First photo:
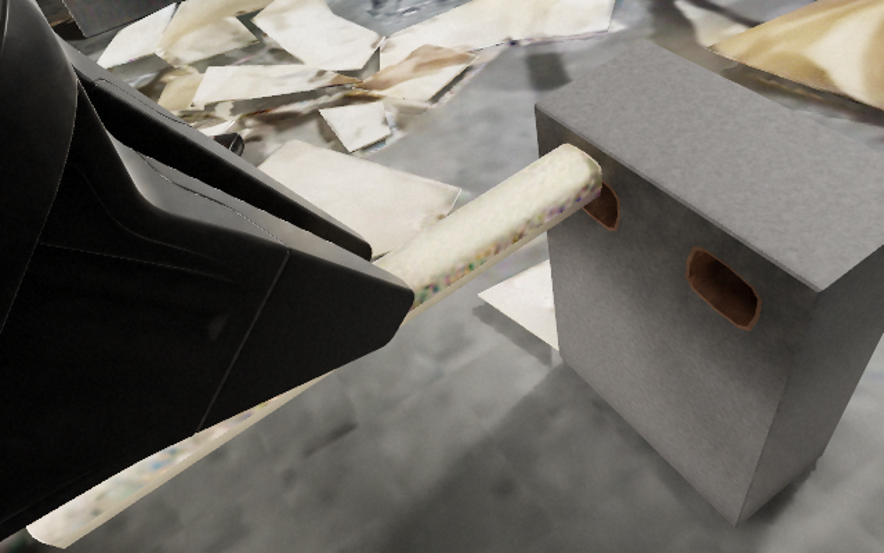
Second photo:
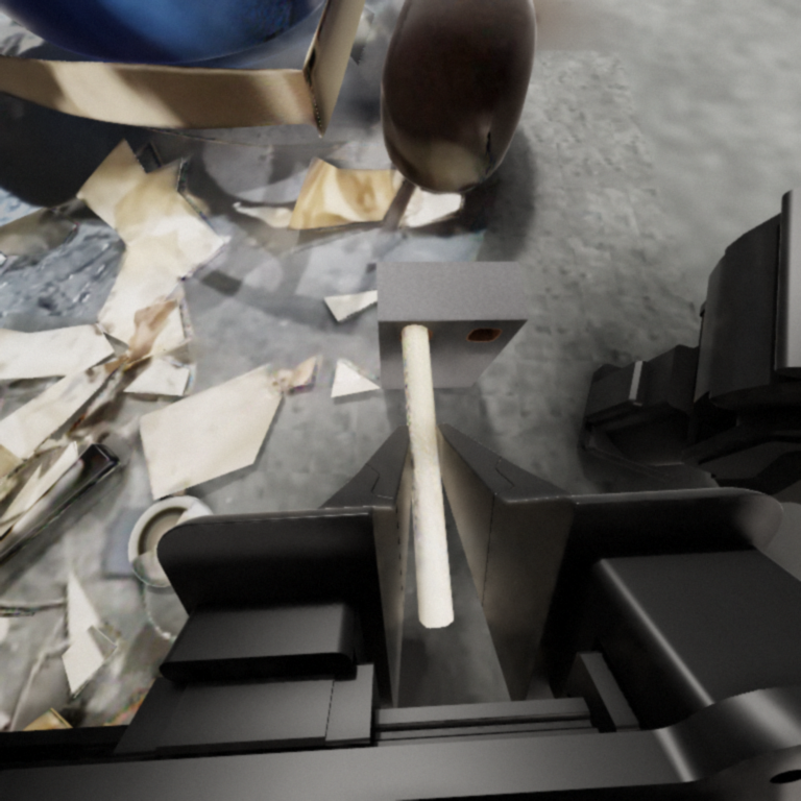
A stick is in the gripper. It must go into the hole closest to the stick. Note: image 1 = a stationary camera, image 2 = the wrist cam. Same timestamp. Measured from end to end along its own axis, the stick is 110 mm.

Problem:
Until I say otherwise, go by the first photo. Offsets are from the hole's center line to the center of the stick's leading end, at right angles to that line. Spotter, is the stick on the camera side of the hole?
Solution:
Yes
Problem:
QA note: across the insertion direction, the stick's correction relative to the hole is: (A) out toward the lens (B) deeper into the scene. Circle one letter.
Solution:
B
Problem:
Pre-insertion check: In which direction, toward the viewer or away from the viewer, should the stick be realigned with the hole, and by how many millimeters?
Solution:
Away from the viewer, 4 mm
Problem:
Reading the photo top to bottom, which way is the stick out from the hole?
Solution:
Toward the top
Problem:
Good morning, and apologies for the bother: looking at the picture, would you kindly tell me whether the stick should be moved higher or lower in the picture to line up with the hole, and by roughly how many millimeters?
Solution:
Lower, by 5 mm
